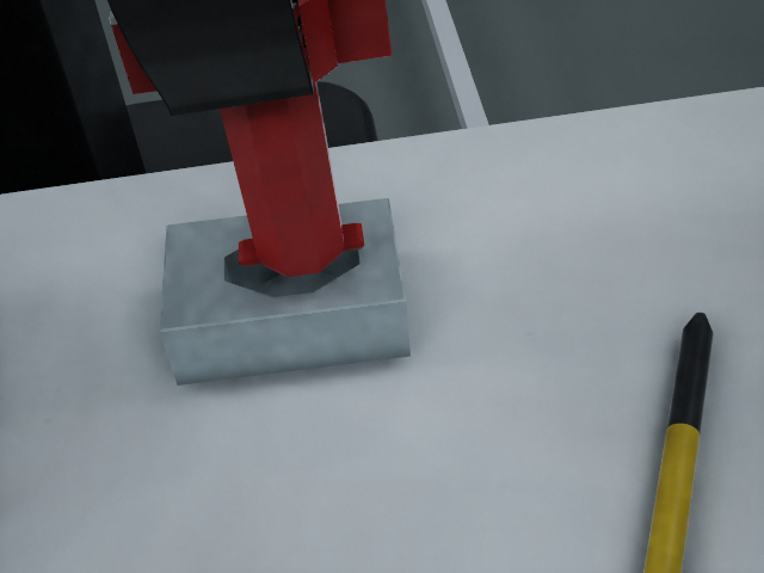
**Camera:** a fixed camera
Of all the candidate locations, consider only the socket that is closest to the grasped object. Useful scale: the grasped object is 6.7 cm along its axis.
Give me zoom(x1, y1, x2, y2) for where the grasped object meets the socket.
zoom(160, 30, 520, 390)
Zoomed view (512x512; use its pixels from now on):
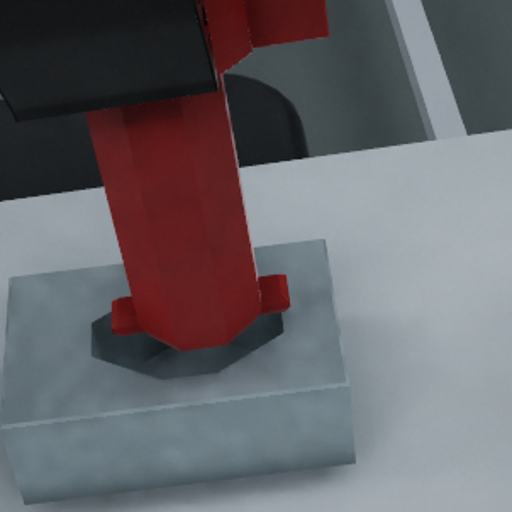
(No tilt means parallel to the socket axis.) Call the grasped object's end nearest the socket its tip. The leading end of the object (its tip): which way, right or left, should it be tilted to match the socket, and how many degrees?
Left, 2°
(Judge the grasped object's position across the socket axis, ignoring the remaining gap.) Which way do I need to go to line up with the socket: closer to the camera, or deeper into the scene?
Deeper into the scene.
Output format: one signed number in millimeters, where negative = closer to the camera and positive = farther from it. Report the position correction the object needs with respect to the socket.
2
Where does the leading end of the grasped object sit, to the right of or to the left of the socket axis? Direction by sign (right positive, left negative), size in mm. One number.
3
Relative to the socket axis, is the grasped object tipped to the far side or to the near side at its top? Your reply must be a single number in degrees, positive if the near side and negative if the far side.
-4
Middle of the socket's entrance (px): [186, 327]
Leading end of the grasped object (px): [202, 314]
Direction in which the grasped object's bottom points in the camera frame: [0.11, 0.73, 0.67]
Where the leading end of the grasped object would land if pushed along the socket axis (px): [205, 332]
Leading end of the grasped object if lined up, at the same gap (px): [183, 309]
